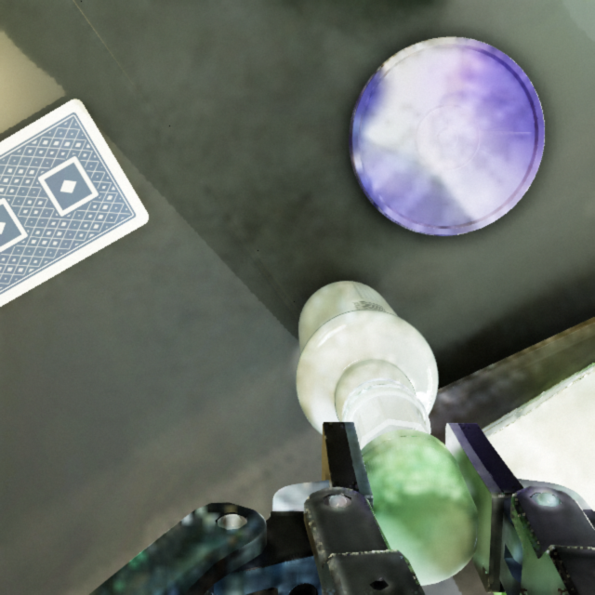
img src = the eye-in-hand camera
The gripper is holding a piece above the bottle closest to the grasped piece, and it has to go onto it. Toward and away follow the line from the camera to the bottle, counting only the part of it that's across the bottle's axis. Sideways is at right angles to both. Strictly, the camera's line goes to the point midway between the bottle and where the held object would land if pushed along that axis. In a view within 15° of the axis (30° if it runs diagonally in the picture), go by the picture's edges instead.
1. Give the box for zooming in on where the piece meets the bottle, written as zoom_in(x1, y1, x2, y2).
zoom_in(300, 410, 480, 590)
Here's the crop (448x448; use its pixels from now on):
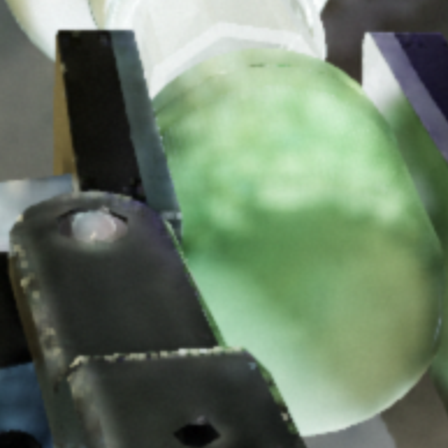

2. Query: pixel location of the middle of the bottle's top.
(241, 118)

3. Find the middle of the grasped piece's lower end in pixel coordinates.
(256, 165)

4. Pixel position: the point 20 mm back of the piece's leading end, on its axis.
(296, 295)

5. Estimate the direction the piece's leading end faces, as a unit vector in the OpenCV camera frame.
[-0.02, -0.30, 0.95]

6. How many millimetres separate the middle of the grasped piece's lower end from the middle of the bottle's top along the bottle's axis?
10.9 mm

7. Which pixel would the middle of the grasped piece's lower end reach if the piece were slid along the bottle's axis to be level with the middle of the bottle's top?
(238, 120)

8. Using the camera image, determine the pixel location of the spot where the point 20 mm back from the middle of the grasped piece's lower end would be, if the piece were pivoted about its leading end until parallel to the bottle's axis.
(296, 266)

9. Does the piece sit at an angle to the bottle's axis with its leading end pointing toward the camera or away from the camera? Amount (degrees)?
toward, 7°

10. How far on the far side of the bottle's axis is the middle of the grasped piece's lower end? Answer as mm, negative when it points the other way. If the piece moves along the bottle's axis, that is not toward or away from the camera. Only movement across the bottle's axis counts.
+0.1
